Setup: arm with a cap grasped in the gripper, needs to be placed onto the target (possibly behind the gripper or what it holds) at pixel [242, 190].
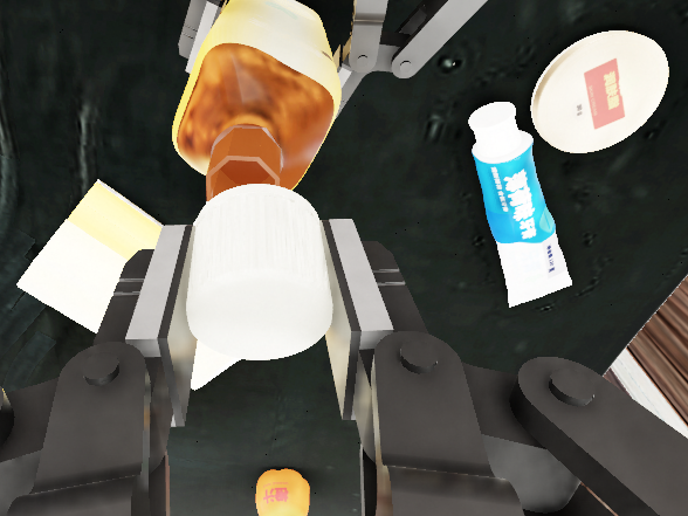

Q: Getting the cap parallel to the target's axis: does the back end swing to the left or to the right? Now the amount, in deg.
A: Left, 4.4 deg

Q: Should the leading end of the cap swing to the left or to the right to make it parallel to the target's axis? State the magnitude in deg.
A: Right, 4.4 deg

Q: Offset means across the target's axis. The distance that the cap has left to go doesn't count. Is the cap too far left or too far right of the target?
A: right

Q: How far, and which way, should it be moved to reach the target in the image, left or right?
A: 5.3 mm left

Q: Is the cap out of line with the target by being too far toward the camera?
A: Yes

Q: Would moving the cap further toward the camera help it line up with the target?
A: No

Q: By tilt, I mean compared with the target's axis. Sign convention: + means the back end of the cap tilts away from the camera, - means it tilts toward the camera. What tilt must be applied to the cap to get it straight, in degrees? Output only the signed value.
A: -9.2

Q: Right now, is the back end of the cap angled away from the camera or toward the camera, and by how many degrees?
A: Away from the camera, 9.2 degrees

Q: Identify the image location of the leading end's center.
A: (257, 233)

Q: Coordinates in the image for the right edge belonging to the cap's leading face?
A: (319, 238)

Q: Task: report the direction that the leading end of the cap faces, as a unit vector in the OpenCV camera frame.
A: [-0.02, -0.70, 0.71]

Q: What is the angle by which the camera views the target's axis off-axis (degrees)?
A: 28.5 deg

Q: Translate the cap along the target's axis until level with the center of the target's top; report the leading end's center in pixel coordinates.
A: (263, 170)
